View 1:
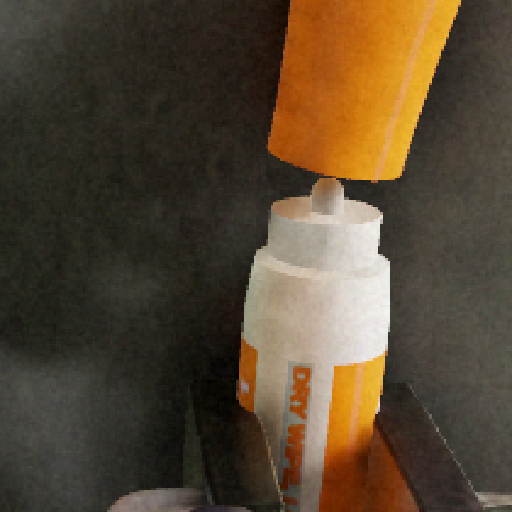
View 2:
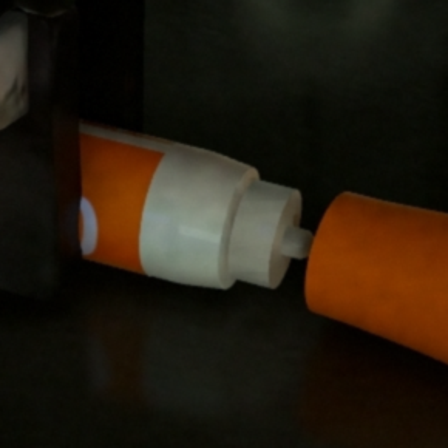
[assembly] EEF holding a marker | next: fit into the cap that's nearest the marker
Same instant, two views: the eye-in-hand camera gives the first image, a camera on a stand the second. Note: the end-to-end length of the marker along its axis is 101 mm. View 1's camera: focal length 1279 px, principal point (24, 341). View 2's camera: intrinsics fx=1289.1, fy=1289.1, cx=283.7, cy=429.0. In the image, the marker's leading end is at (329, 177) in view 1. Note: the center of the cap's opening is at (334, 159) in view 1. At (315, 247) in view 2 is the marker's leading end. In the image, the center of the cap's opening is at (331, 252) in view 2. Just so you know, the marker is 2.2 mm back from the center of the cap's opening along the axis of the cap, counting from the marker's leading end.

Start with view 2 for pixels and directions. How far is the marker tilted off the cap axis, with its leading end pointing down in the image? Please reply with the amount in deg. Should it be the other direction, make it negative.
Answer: -2.0
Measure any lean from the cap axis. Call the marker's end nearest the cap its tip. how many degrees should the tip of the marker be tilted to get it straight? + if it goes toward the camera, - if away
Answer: +7.7°
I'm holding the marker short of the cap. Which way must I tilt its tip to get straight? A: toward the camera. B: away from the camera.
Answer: A
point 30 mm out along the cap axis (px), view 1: (277, 390)
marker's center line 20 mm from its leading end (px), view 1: (313, 338)
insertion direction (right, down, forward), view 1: [0.14, -0.90, -0.41]
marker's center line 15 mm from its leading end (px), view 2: (202, 218)
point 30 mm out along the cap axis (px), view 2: (122, 191)
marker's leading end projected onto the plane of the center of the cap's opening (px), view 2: (331, 252)
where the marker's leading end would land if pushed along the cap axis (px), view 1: (333, 159)
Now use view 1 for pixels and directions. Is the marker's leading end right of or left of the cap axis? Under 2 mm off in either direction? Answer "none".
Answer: none
